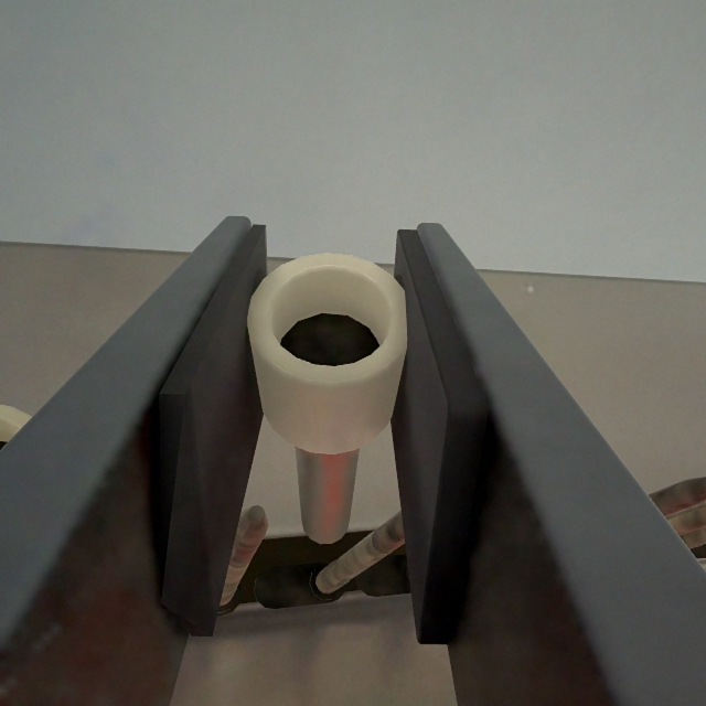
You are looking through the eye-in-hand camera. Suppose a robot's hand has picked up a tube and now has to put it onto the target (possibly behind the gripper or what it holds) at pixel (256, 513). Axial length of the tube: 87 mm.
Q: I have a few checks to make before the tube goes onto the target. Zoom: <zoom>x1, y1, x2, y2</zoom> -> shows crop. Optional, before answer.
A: <zoom>200, 400, 400, 600</zoom>
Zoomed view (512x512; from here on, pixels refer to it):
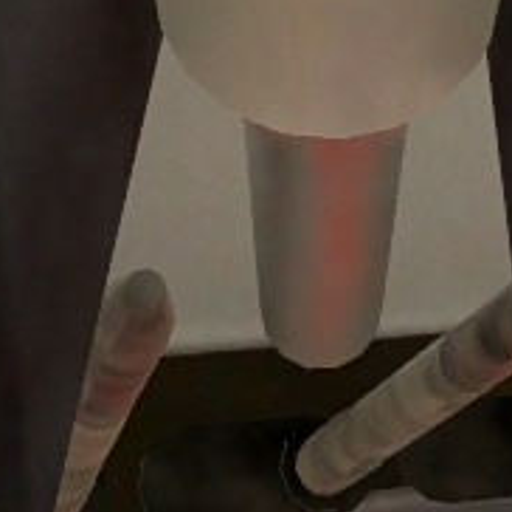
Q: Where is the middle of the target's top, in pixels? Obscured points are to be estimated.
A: (146, 289)
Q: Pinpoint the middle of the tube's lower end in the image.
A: (321, 306)
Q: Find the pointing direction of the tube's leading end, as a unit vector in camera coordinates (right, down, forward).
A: [-0.05, 0.55, 0.83]
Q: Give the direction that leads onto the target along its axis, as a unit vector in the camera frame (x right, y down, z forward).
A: [-0.26, 0.49, 0.83]
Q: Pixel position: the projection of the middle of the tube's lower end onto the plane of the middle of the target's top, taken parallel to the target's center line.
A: (311, 318)
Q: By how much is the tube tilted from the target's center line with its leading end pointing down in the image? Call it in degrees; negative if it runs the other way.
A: 3
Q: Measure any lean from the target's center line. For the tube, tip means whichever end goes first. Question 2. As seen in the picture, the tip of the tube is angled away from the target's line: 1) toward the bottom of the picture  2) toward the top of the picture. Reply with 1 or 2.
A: 1
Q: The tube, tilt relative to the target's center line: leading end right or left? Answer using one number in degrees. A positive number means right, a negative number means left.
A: 12
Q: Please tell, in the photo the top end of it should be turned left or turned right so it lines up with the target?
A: right
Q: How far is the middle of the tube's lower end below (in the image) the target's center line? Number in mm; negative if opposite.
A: 1.8
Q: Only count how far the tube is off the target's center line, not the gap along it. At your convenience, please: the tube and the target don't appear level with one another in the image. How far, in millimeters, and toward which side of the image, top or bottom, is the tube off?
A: Toward the bottom, 1.8 mm
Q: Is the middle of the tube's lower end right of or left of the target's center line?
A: right
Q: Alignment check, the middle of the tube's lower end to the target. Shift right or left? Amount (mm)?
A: left, 16.9 mm
